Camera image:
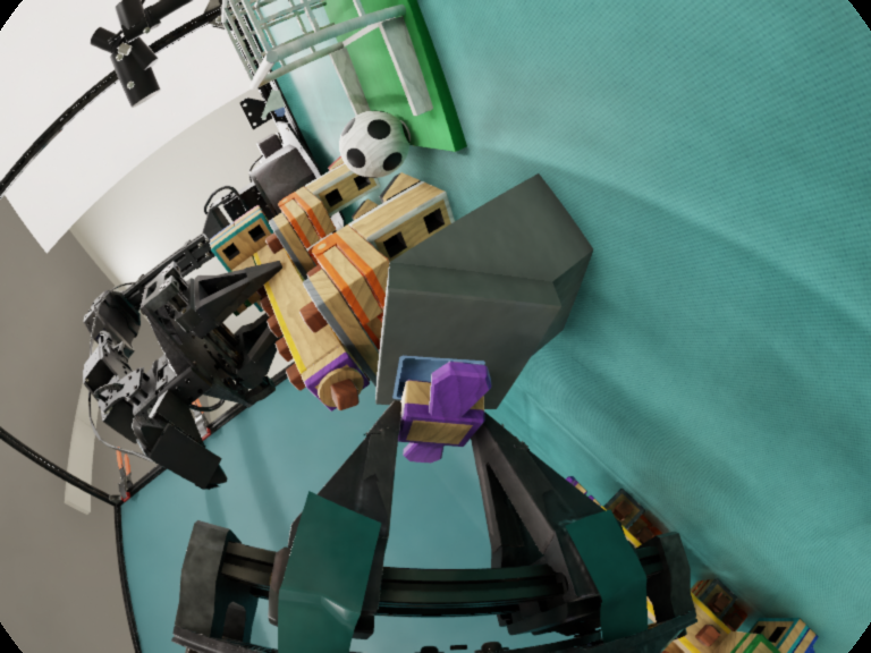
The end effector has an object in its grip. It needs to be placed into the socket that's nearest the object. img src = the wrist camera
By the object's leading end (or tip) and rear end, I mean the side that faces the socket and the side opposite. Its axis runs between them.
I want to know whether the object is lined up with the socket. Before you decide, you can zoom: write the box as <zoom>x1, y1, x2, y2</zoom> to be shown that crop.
<zoom>380, 290, 530, 440</zoom>
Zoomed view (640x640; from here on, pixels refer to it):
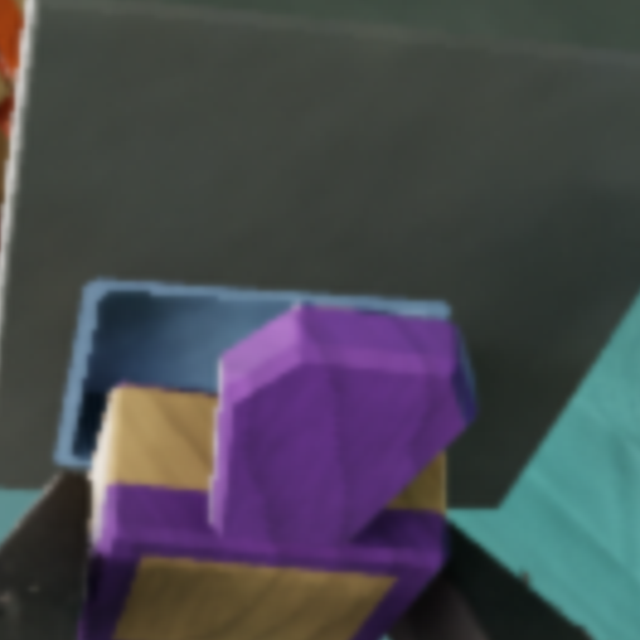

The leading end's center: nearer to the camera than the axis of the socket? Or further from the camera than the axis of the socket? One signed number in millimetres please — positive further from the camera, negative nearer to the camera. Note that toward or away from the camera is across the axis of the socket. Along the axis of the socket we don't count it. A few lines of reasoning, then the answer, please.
Leading end at [249, 466], socket at [240, 391]
Gap along the axis ≈ 13.1 mm
Pushed straight in, it lands at [242, 359]
Its miss has a component of 31.8 px nearer to the camera
Scale that way ≈ 4.98 px/mm
Offset = 31.8 / 4.98 = 6.4 mm
Answer: -6.4

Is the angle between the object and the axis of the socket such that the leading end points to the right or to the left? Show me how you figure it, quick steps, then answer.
Leading end at [249, 466]
10 mm back along its center line: [247, 557]
If it were straight, that would be at [254, 555]
The difference has a component of 6.7 px to the left
At about 10.23 px/mm, that's 6.7 / 10.23 = 0.7 mm
Its rear end leans asin(0.7 / 10) = 4° that way, so its leading end points to the right
Answer: Right

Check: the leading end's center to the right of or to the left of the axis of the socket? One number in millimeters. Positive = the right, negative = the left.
+0.5

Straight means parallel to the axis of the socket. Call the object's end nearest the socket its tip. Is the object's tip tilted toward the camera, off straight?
Yes.

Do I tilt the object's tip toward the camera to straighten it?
No.
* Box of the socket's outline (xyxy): [69, 289, 433, 473]
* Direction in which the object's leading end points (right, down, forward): [0.02, -0.79, 0.61]
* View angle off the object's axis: 64°
